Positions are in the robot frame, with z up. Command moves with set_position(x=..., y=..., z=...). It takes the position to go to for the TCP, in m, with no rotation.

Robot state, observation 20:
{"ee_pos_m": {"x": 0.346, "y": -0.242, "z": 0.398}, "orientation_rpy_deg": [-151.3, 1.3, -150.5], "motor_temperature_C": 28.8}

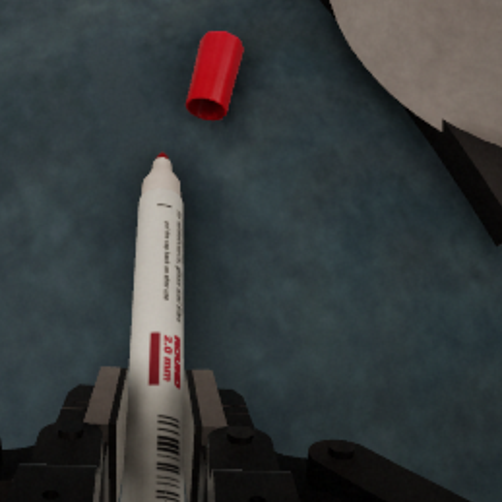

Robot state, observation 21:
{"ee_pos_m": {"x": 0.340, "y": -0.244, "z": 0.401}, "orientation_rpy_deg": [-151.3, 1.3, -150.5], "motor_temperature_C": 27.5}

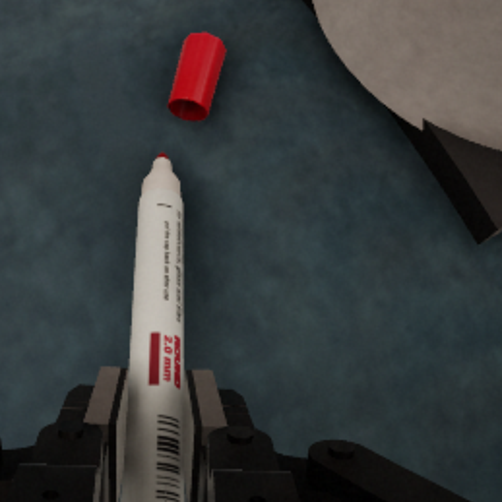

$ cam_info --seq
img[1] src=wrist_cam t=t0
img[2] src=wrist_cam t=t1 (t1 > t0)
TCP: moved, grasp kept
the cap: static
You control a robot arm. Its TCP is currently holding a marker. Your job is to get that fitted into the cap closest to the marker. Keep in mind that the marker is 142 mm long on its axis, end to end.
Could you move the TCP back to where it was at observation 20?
set_position(x=0.346, y=-0.242, z=0.398)

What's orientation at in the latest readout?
[-151.3, 1.3, -150.5]
